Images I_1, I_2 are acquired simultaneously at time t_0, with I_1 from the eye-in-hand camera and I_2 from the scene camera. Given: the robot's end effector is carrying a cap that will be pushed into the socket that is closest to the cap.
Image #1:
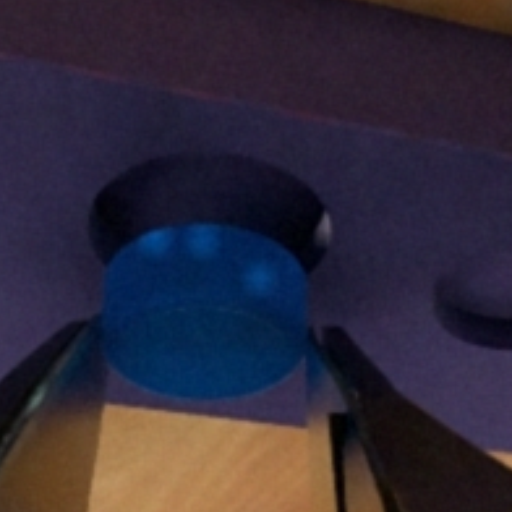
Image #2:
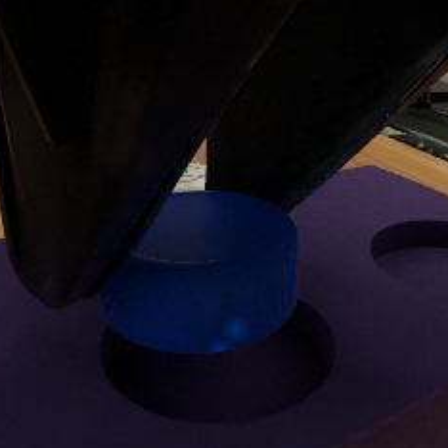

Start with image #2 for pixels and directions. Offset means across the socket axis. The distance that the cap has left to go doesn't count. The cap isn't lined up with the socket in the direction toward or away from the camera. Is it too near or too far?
Too far
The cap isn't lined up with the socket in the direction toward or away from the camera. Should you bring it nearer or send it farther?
Nearer
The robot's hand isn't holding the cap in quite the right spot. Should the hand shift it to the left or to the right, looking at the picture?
It should shift it to the right.
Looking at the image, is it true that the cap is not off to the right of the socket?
Yes
